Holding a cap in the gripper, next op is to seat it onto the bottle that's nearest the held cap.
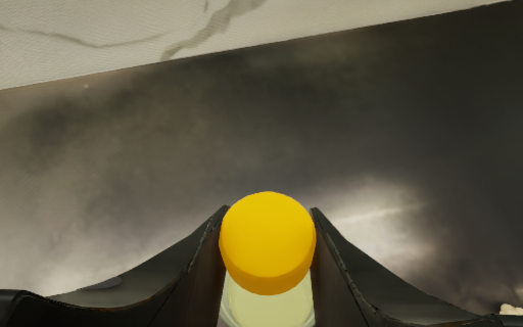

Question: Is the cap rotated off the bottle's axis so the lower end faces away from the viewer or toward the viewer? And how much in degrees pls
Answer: Toward, 6.5 deg
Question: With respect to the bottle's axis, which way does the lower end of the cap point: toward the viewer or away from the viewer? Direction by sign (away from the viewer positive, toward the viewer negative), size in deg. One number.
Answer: -6.5
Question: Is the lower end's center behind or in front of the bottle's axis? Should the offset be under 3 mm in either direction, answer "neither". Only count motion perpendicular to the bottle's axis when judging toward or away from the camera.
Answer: In front
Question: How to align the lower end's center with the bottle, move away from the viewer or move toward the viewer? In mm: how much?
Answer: Away, 16.6 mm
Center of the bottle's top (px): (268, 220)
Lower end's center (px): (267, 249)
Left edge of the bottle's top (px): (236, 220)
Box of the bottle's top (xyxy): [237, 191, 300, 251]
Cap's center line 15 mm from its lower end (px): (266, 232)
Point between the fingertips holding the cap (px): (269, 203)
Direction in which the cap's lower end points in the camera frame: [0.03, 0.58, 0.82]
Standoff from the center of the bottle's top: 14.3 mm
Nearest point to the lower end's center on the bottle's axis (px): (268, 207)
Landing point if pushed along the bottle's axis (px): (267, 259)
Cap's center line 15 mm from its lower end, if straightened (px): (267, 237)
